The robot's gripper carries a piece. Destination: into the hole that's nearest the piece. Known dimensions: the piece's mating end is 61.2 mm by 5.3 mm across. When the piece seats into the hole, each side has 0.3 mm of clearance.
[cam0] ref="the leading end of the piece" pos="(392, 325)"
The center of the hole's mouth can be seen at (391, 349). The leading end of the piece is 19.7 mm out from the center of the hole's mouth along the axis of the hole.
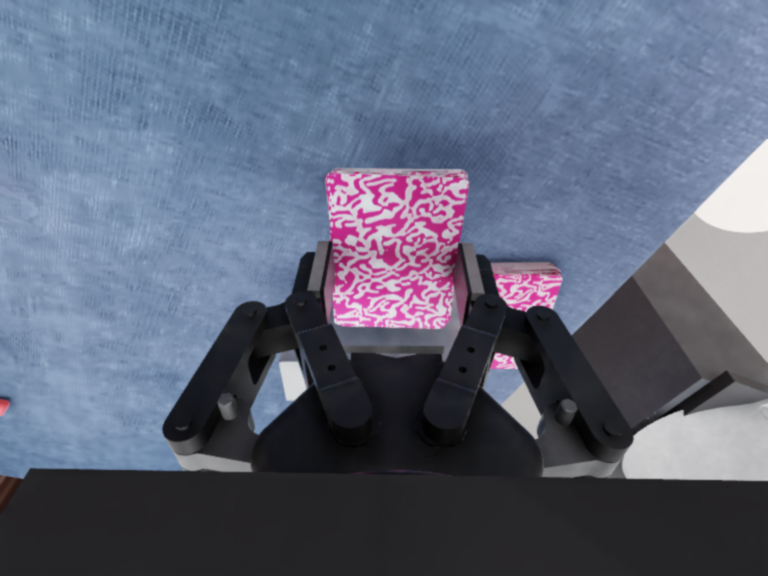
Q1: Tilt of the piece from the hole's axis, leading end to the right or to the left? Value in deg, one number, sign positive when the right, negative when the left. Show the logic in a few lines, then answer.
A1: Leading end at (392, 325)
50 mm back along its center line: (394, 248)
If it were straight, that would be at (395, 247)
The difference has a component of 1.0 px to the left
At about 2.16 px/mm, that's 1.0 / 2.16 = 0.5 mm
Its rear end leans asin(0.5 / 50) = 1° that way, so its leading end points to the right
Answer: 1
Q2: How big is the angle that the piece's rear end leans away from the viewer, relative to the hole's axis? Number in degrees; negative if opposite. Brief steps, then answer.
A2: If it were straight, the piece would be seen about 46° from end-on
It's seen about 45° from end-on
Its rear end leans 46 - 45 = 1° toward the viewer, so its leading end points away from the viewer
Answer: -1
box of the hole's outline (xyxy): [336, 345, 446, 353]
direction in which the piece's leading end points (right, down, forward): [-0.01, 0.76, 0.65]
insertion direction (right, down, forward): [-0.02, 0.77, 0.64]
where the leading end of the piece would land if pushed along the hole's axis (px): (391, 350)
